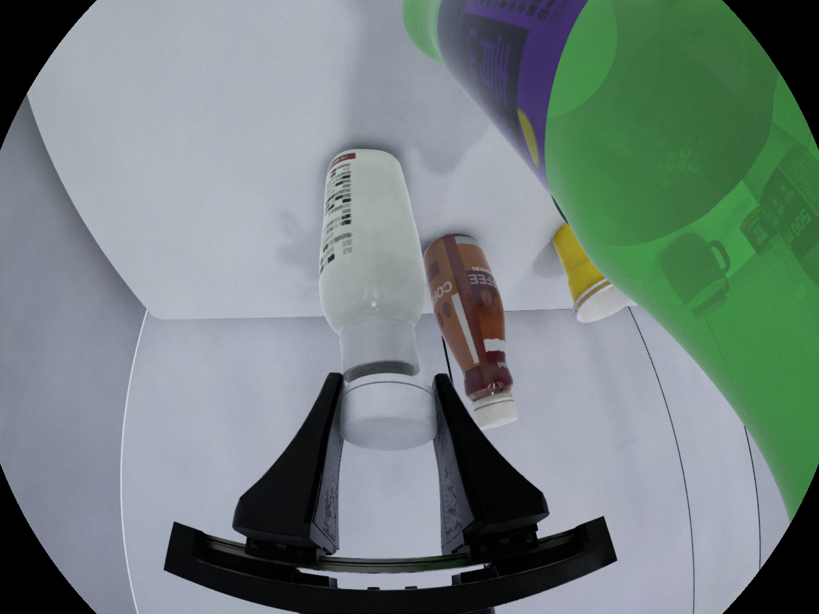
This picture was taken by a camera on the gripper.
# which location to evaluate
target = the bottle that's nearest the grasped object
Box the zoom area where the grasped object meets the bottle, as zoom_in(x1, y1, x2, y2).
zoom_in(290, 320, 470, 500)
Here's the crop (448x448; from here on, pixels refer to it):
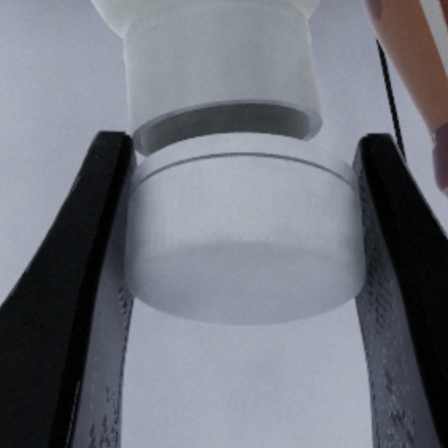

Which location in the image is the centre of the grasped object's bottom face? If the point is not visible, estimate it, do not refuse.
(244, 196)

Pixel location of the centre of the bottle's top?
(227, 136)

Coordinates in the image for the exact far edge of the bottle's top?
(231, 164)

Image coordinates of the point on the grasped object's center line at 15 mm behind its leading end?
(244, 276)

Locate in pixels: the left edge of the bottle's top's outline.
(131, 145)

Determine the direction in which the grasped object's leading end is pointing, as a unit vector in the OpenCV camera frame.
[-0.04, -0.69, 0.73]

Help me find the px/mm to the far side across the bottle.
1.9

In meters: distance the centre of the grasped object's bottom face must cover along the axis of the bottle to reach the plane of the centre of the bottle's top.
0.0106 m

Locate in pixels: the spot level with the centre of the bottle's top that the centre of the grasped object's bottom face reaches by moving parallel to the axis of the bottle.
(237, 138)

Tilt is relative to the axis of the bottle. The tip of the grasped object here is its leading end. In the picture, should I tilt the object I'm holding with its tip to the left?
Yes

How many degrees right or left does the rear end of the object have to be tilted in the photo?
6° right.

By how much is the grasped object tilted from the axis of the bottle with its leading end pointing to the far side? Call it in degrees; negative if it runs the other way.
+15

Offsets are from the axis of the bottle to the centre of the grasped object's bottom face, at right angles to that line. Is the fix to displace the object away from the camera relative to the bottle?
No

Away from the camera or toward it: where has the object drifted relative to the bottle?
Away from it

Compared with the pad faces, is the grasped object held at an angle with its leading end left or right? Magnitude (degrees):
0°
